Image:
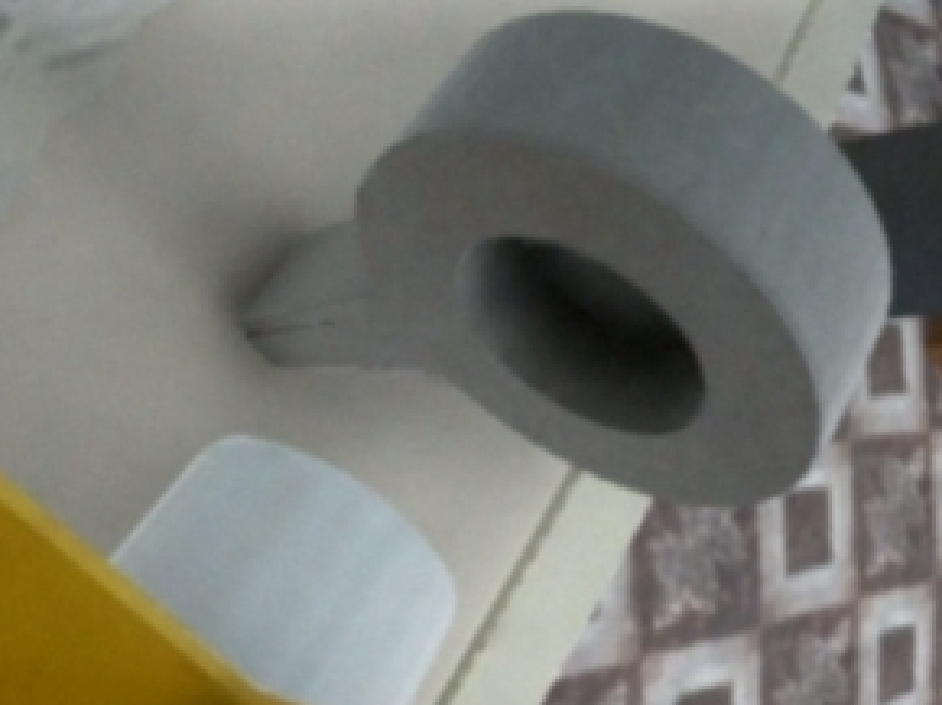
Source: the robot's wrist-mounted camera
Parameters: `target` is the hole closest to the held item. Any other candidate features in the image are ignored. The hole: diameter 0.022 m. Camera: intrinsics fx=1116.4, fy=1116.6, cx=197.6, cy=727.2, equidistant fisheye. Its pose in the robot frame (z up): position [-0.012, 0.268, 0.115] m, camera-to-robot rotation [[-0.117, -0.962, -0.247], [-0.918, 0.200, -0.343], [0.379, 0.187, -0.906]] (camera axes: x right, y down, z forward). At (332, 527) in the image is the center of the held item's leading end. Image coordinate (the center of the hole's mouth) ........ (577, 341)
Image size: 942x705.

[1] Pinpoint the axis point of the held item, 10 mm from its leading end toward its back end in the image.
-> (252, 646)
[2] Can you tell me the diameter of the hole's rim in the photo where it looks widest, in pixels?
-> 283 px
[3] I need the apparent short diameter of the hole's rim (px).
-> 143 px
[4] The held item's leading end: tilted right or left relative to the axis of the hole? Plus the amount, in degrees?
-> left, 0.7°
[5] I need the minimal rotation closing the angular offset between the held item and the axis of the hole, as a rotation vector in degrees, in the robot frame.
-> [-4, -4, 2]
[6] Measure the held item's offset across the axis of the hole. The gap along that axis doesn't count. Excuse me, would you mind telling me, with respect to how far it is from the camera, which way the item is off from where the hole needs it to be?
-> Too near the camera
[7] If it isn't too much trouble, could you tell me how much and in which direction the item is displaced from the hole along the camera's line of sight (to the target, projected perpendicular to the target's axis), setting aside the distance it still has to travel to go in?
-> 4 mm toward the camera
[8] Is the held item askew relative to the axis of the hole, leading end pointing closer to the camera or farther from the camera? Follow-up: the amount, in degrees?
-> farther, 5.3°
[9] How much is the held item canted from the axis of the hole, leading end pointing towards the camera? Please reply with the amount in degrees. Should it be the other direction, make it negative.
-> -5.3
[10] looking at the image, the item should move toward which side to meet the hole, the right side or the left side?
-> the right side
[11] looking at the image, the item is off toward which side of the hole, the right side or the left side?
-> the left side
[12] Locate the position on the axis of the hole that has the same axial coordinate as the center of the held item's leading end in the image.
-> (409, 599)
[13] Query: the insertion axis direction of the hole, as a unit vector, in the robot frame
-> [0.71, -0.71, 0.00]
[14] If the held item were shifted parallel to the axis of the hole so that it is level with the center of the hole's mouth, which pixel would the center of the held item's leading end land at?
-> (514, 265)
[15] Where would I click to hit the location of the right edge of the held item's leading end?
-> (457, 611)
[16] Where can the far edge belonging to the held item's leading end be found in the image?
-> (310, 571)
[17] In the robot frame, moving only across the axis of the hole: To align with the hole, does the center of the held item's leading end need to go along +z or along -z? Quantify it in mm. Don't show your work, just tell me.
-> 0 mm
